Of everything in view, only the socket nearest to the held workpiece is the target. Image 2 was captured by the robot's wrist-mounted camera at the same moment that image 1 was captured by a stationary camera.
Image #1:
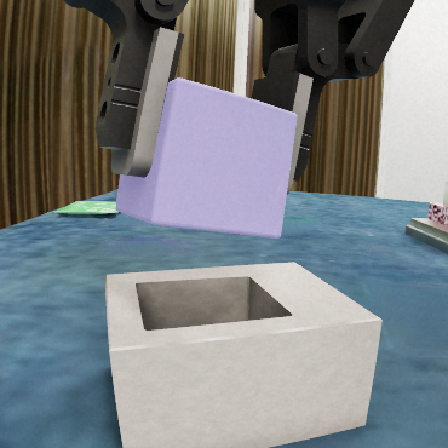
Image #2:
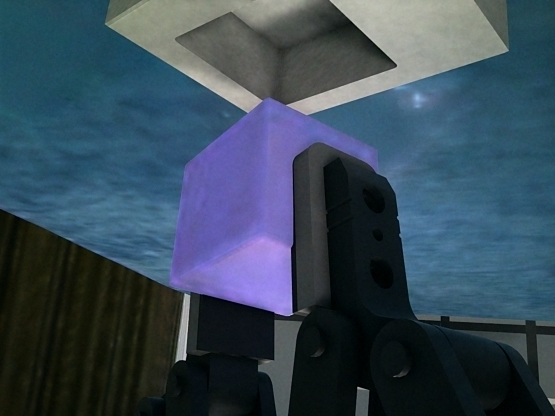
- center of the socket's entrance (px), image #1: [205, 298]
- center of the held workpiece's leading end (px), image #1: [191, 223]
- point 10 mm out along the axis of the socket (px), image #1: [205, 268]
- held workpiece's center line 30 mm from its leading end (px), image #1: [209, 120]
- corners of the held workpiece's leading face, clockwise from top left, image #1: [112, 210], [219, 222], [281, 239], [152, 225]
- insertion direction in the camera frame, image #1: [-0.04, 0.95, 0.32]
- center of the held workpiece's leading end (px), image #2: [278, 156]
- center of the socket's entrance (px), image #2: [285, 53]
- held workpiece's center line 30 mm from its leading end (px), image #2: [276, 261]
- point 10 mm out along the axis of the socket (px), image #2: [282, 86]
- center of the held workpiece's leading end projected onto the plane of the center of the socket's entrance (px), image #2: [286, 72]
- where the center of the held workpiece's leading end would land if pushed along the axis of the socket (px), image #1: [192, 307]

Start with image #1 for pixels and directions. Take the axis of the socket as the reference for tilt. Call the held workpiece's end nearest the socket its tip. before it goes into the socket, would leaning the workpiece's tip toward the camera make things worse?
yes

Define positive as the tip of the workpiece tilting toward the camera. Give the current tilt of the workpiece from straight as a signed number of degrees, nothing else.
7

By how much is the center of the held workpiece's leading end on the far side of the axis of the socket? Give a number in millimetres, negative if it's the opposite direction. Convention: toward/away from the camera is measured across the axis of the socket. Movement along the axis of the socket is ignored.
-8

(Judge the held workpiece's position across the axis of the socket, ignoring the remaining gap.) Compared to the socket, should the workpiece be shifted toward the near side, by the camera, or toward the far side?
Toward the far side, 8 mm.

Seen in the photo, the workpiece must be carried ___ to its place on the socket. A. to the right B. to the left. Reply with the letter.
A

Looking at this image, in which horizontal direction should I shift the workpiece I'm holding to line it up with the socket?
To the right.

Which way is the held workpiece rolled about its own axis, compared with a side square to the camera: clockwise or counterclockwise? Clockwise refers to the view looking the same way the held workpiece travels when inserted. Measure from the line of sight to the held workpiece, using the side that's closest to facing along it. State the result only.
counterclockwise

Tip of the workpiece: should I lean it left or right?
Right.

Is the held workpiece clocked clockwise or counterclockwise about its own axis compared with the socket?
counterclockwise

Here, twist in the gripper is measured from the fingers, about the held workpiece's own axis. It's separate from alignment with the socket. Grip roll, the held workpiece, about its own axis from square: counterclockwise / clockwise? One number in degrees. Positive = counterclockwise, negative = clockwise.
1

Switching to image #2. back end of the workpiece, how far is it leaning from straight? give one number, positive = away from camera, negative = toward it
-10°

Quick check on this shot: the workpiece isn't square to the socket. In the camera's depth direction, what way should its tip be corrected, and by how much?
Toward the camera, 10°
